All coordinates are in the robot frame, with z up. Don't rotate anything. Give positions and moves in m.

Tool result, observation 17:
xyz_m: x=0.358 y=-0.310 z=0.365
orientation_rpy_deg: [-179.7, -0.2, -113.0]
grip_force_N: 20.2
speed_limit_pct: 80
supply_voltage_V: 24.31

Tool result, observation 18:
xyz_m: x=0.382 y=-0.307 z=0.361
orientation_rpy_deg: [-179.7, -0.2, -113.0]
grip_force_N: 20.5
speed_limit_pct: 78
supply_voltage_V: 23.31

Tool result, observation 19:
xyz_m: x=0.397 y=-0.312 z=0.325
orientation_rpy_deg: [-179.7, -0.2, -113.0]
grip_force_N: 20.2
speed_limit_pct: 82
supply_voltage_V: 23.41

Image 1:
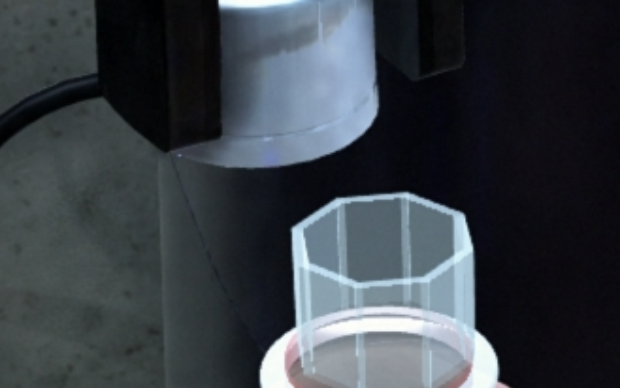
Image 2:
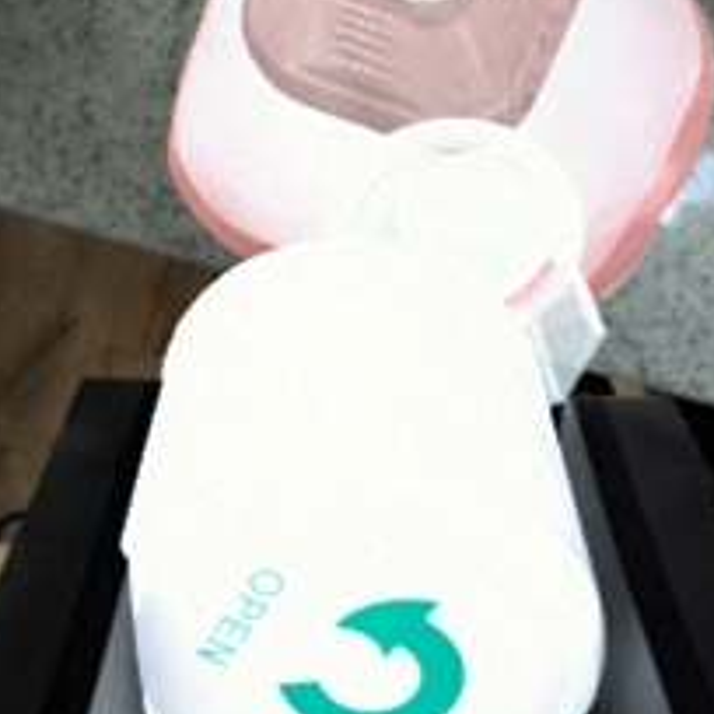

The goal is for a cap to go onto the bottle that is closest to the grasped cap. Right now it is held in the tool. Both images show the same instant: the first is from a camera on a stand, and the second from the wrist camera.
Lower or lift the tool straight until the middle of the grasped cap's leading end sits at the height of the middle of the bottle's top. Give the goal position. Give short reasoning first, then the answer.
Now at x=0.397 y=-0.312 z=0.325
Move by x=0.000 y=0.000 z=-0.020
x: 0.397 + 0.000 = 0.397
y: -0.312 + 0.000 = -0.312
z: 0.325 - 0.020 = 0.305
So: x=0.397 y=-0.312 z=0.305
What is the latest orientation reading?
[-179.7, -0.2, -113.0]
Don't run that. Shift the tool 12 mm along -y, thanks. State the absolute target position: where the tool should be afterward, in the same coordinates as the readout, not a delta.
x=0.397 y=-0.324 z=0.325
